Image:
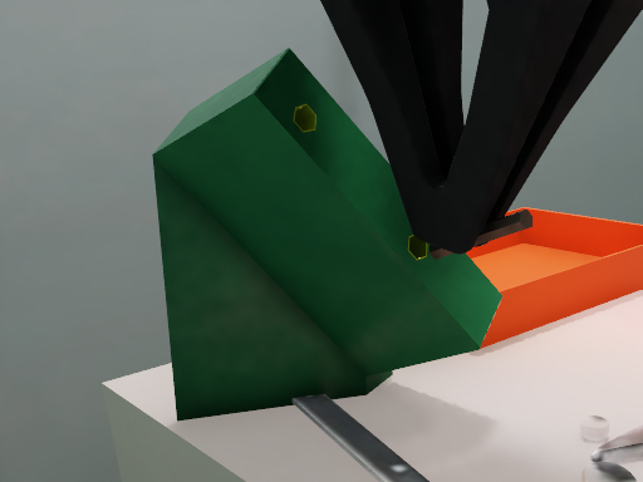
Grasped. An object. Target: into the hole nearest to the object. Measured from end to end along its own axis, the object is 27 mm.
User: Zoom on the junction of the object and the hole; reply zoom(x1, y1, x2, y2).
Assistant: zoom(380, 180, 580, 380)
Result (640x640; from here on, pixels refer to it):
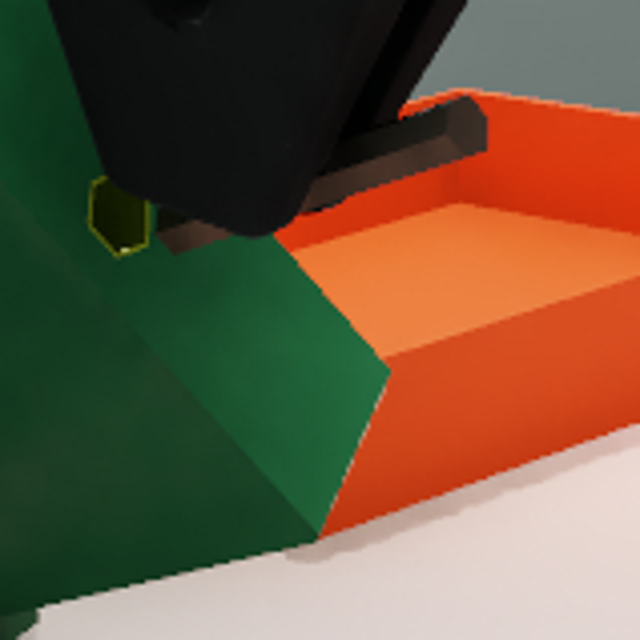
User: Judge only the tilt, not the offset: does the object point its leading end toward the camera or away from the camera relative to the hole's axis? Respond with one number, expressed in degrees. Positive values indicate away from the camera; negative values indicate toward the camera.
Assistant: 2
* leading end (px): (176, 226)
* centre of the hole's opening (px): (120, 213)
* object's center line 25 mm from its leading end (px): (445, 136)
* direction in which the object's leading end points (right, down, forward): [-0.62, 0.25, 0.74]
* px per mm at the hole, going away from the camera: 9.1
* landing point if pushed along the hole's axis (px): (129, 243)
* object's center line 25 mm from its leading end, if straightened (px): (451, 132)
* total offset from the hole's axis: 2 mm
